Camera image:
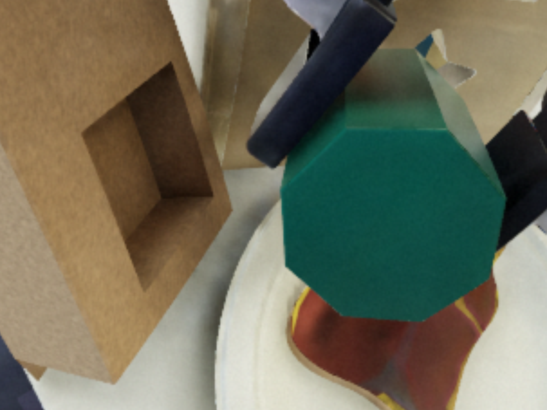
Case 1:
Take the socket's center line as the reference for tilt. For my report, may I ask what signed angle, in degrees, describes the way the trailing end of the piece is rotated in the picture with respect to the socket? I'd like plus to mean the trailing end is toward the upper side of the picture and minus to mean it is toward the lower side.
-2°
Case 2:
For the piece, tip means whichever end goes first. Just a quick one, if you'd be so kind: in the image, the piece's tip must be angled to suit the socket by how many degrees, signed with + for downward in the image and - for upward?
+2°
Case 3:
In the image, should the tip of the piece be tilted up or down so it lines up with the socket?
down
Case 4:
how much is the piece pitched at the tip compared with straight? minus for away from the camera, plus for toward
+11°
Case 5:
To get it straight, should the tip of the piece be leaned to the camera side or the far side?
Lean it 11° to the far side.
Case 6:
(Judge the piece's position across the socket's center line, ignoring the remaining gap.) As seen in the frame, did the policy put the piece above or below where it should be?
Below
